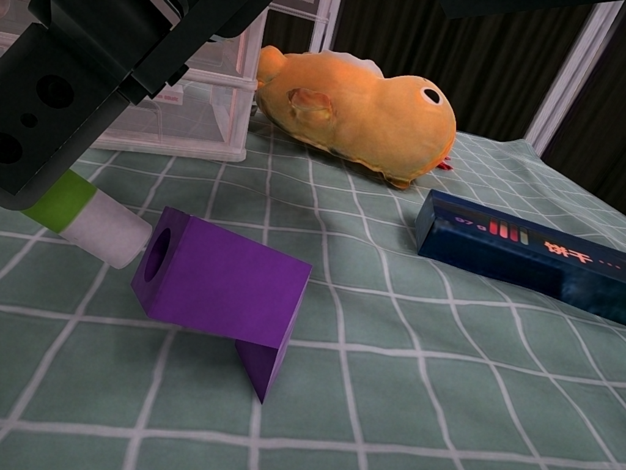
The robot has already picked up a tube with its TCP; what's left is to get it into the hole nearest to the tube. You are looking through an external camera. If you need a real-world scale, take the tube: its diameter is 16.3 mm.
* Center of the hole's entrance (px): (157, 254)
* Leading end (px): (135, 247)
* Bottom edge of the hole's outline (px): (145, 282)
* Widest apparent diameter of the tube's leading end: 55 px
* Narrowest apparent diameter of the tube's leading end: 13 px
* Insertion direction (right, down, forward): [0.75, 0.36, 0.55]
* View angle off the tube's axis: 76.7 degrees
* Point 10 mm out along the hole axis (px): (124, 243)
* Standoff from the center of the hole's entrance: 6.7 mm
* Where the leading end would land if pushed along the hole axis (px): (157, 254)
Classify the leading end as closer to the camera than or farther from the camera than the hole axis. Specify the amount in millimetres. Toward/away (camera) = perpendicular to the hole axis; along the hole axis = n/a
0.0 mm
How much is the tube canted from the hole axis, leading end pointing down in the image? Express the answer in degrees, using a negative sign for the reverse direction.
14.3
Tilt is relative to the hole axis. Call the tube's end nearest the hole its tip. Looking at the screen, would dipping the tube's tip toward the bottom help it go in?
No
